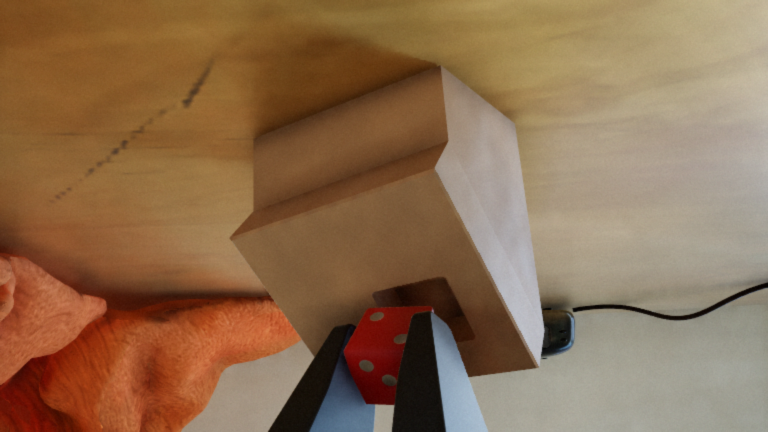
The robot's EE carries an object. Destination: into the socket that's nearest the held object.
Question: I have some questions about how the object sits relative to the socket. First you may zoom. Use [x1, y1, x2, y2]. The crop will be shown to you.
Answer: [270, 180, 510, 420]
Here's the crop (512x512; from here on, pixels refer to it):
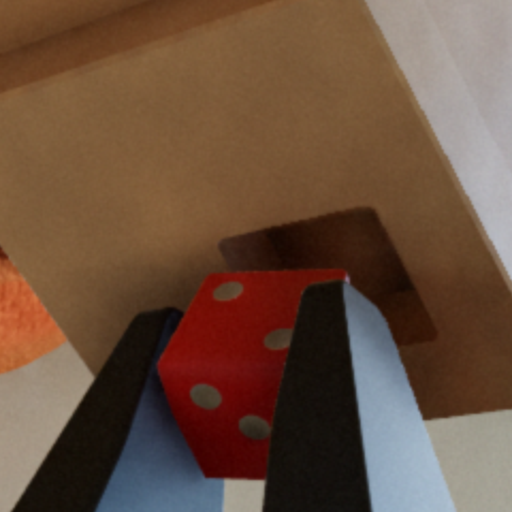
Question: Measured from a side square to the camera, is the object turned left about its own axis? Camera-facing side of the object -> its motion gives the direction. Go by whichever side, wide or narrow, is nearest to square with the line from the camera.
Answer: yes
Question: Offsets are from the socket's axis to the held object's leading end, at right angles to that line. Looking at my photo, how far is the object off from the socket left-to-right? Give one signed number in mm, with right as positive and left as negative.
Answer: -2.1 mm
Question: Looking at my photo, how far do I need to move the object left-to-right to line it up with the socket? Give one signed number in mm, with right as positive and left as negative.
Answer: +2.1 mm
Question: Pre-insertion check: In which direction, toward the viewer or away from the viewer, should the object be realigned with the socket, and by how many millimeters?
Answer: Toward the viewer, 4.4 mm
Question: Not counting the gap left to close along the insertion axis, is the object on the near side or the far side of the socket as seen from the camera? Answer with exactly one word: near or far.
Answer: far
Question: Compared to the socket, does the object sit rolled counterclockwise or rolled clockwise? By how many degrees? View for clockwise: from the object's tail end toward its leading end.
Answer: clockwise, 13°
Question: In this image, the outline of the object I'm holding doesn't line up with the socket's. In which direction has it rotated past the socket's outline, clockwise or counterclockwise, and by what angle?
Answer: Clockwise, 13°.
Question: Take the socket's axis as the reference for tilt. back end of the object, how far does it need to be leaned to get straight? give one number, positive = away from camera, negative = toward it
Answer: +5°
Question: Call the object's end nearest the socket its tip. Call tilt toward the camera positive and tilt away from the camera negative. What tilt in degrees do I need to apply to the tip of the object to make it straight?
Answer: +5°
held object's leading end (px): x=290, y=325
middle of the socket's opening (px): x=326, y=289
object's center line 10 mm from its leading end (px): x=262, y=391
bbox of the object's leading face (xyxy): [201, 264, 378, 380]
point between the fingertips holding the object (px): x=267, y=303
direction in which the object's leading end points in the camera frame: [0.30, -0.47, 0.83]
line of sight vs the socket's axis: 45°
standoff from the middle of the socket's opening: 2.4 mm
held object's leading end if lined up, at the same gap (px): x=320, y=305
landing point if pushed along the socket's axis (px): x=296, y=309
